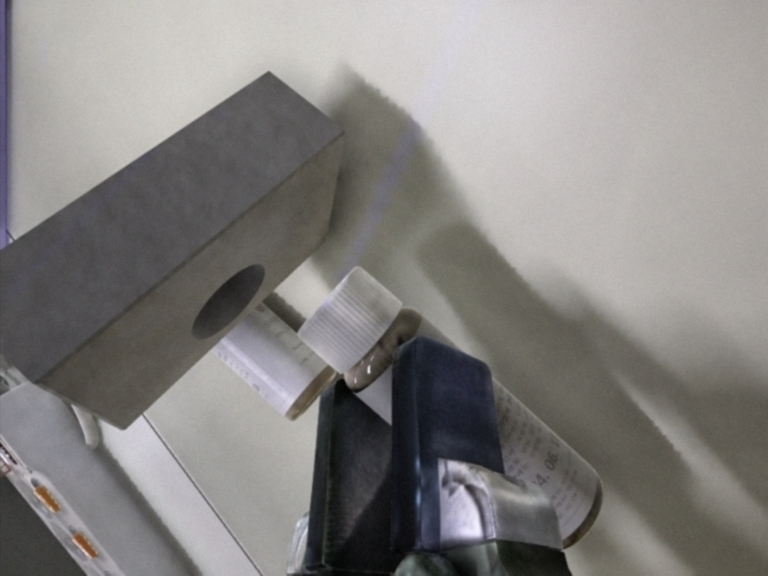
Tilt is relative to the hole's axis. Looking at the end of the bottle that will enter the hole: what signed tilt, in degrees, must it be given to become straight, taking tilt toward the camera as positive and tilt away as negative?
-13°

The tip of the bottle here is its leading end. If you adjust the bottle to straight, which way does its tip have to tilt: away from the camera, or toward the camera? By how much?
Away from the camera, 13 degrees

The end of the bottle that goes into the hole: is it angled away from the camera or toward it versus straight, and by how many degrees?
Toward the camera, 13°

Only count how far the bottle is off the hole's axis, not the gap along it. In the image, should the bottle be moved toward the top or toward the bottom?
Bottom

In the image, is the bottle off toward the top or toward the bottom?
Top

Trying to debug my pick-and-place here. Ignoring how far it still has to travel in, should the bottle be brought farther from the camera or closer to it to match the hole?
Farther
